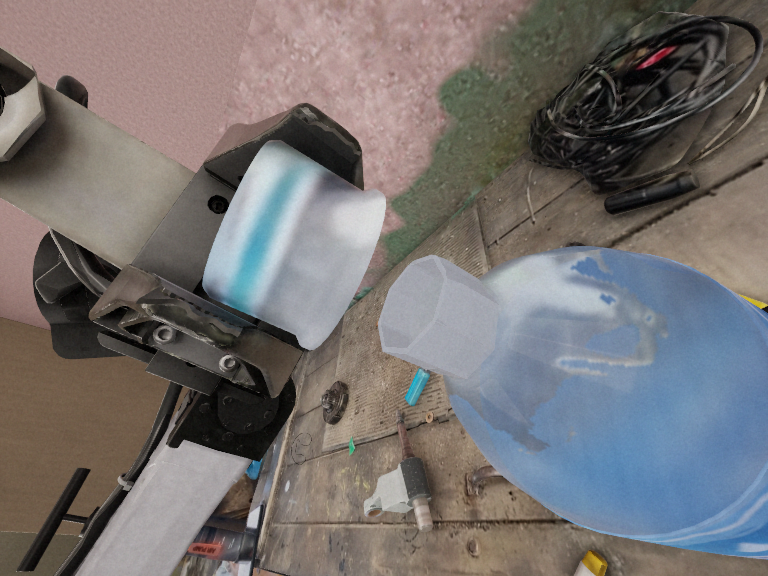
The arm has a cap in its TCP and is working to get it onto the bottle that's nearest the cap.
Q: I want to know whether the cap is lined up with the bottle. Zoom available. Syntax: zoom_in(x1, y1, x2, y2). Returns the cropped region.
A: zoom_in(160, 80, 570, 490)
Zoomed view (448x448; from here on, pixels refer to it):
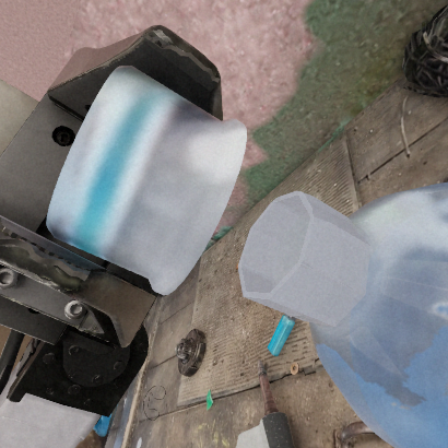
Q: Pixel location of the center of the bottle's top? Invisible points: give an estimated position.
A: (270, 244)
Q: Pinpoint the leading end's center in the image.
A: (198, 207)
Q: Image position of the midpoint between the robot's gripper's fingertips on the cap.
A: (117, 147)
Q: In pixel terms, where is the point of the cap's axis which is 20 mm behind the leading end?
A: (90, 158)
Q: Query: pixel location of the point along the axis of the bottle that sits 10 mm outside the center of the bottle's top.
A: (235, 227)
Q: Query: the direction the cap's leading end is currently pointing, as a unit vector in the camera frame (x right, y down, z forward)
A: [0.85, 0.39, 0.35]
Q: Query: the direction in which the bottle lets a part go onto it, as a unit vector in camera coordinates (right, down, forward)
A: [0.81, 0.40, 0.43]
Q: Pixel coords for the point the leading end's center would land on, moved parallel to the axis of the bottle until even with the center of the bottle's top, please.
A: (287, 251)
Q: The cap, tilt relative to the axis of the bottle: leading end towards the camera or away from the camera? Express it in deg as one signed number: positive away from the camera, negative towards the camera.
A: -5
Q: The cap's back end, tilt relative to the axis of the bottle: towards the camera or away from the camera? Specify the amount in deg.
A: away, 5°
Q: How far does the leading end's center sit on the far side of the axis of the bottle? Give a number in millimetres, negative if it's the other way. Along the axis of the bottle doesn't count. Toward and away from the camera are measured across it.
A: -7.6
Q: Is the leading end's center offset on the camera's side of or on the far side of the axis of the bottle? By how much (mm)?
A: camera's side, 7.6 mm
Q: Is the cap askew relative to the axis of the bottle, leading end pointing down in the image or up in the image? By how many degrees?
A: up, 1°
